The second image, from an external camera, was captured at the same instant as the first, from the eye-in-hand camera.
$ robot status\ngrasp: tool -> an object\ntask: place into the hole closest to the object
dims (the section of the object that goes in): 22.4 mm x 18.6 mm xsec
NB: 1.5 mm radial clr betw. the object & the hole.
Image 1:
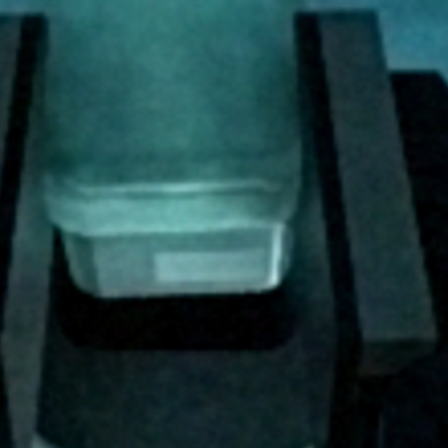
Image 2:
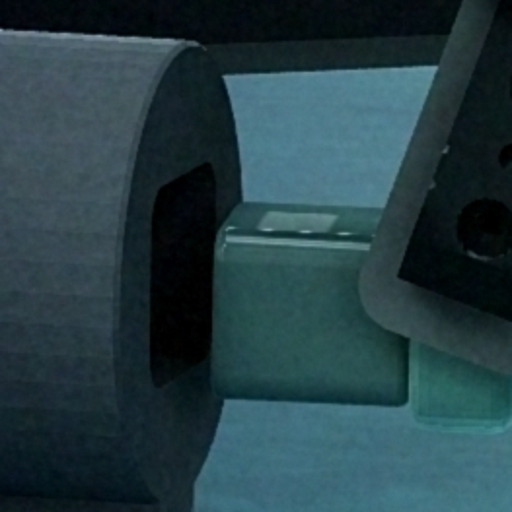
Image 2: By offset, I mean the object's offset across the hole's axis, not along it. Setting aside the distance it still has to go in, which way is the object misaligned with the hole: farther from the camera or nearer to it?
Farther
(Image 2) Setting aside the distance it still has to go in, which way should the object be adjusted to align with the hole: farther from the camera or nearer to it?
Nearer
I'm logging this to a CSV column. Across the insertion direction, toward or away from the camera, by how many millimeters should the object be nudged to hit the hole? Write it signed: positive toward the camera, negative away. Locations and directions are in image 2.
0.8
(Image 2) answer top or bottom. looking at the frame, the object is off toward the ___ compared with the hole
bottom
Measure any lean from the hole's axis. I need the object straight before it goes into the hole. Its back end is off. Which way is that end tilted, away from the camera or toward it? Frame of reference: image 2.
Away from the camera.
